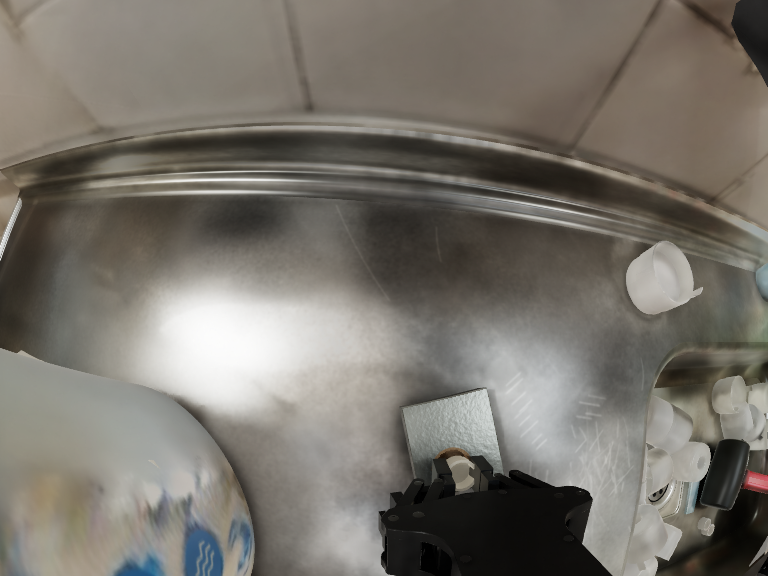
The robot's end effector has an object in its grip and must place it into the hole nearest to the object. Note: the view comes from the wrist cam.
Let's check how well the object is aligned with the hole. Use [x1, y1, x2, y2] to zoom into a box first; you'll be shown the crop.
[410, 420, 510, 520]
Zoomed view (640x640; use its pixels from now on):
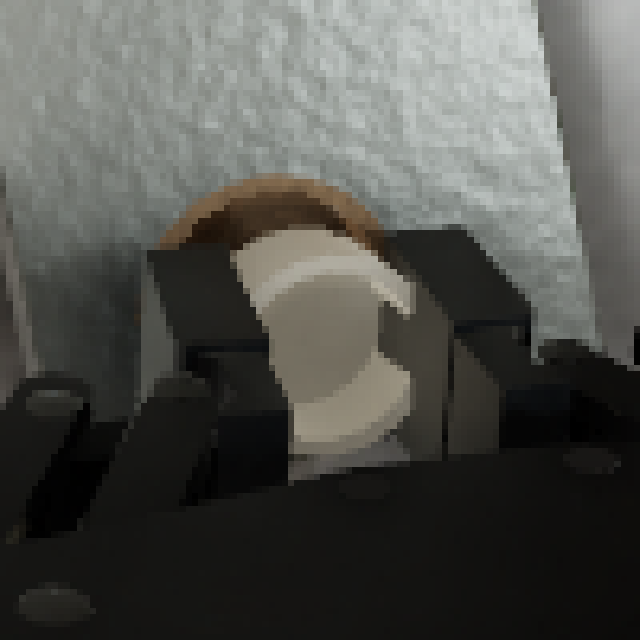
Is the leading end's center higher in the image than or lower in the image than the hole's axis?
Lower
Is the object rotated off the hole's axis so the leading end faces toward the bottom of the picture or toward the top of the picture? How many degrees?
Up, 0.8°
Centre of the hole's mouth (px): (271, 303)
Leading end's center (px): (293, 321)
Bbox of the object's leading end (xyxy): [194, 226, 391, 415]
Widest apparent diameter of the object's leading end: 203 px
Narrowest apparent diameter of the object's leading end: 182 px
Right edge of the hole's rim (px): (384, 293)
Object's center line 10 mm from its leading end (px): (319, 346)
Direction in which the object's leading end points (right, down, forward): [-0.02, 0.30, 0.95]
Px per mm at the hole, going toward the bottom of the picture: 10.2
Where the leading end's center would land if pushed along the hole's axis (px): (291, 319)
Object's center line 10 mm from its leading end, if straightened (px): (319, 344)
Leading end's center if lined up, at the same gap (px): (274, 305)
